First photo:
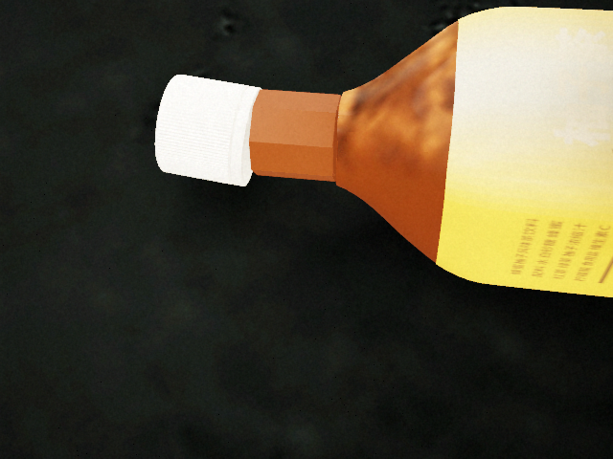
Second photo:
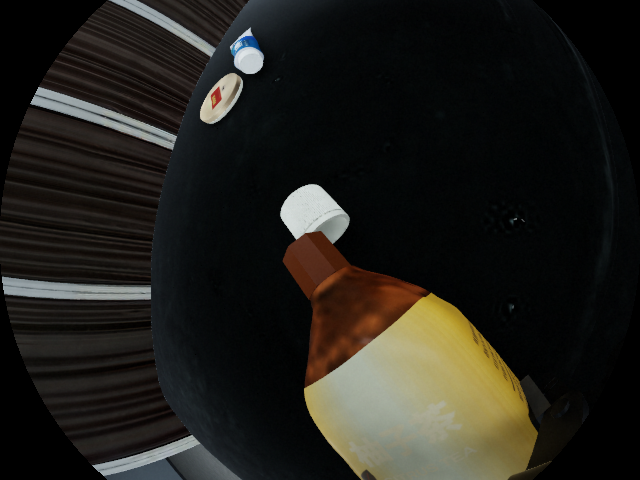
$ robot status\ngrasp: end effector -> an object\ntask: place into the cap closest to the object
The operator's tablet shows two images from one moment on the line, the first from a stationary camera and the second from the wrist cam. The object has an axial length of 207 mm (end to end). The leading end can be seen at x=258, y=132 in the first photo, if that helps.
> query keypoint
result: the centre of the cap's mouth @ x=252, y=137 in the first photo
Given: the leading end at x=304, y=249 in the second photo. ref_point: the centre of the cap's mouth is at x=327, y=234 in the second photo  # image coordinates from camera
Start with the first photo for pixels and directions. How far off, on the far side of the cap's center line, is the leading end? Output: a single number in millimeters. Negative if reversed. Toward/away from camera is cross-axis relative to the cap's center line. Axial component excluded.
-18.0
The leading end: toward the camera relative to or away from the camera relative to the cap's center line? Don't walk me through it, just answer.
toward
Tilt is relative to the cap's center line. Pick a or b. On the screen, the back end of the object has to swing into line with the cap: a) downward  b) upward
a
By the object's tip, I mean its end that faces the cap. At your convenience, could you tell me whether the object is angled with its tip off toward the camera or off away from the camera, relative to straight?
Away
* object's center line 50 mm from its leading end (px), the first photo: x=445, y=146
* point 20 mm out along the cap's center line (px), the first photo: x=320, y=149
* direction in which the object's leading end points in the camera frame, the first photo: [-0.99, -0.09, 0.14]
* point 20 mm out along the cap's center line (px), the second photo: x=351, y=263
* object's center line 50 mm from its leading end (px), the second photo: x=375, y=339
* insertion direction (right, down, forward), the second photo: [-0.57, -0.71, 0.41]
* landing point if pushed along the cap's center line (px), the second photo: x=300, y=243
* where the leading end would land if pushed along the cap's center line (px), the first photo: x=243, y=130
